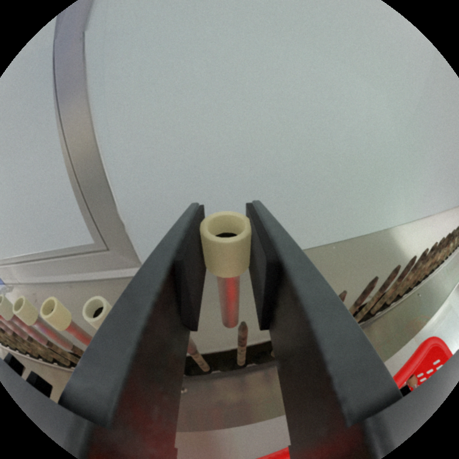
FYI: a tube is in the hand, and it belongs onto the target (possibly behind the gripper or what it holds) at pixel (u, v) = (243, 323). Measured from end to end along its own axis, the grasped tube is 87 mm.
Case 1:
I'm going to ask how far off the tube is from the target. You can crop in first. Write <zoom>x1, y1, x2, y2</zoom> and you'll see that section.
<zoom>170, 260, 270, 360</zoom>
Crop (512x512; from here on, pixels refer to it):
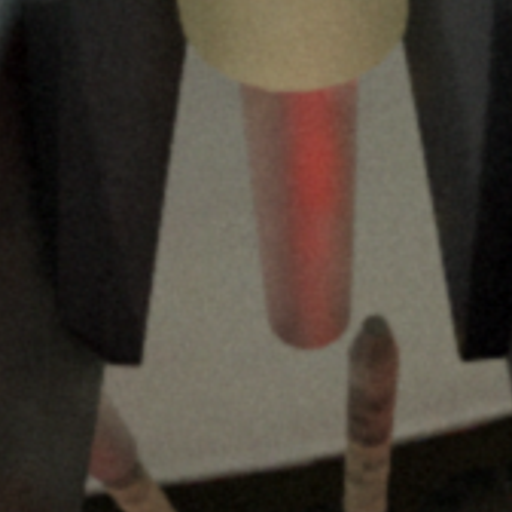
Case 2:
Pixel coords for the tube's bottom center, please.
x=309, y=312
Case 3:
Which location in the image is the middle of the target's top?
x=375, y=325
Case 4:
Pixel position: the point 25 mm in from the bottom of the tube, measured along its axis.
x=305, y=227
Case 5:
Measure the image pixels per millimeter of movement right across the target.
6.4
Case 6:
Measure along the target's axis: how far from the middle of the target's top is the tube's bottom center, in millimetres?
12.9 mm
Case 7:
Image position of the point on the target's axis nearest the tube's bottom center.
x=376, y=289
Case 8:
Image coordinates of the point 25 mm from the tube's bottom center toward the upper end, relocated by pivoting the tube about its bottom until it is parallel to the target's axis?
x=302, y=227
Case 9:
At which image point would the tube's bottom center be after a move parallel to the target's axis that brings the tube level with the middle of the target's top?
x=311, y=346
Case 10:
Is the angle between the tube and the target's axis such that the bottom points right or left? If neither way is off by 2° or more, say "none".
none
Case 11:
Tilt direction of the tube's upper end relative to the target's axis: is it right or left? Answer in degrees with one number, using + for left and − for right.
-1
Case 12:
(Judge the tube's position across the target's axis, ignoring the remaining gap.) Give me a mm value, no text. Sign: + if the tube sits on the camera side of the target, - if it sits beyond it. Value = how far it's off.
3.5
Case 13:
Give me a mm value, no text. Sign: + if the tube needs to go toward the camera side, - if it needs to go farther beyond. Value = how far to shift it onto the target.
-3.5
